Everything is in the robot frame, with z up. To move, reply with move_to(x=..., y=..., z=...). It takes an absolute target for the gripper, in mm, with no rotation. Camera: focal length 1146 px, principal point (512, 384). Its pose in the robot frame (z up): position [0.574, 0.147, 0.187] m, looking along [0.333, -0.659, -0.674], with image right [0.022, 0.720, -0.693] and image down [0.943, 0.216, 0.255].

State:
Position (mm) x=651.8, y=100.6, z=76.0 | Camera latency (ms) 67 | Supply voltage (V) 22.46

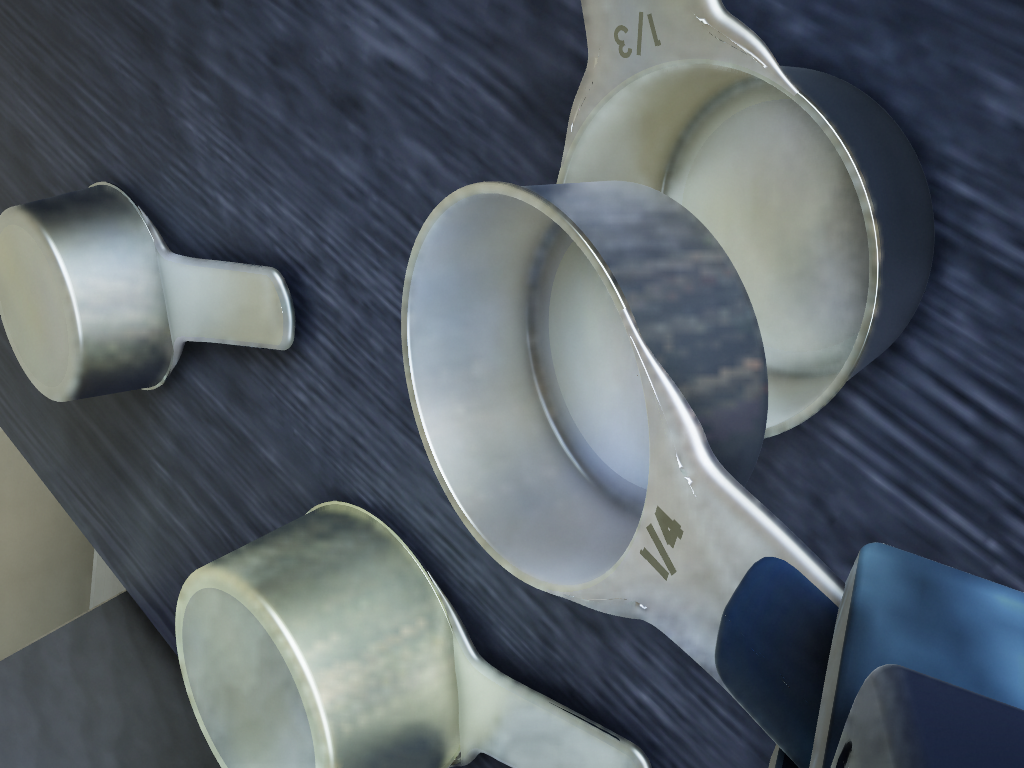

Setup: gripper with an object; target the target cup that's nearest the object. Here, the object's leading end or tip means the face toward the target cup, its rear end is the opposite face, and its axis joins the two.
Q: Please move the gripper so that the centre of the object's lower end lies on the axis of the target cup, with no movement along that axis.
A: move_to(x=640.9, y=94.8, z=76.0)
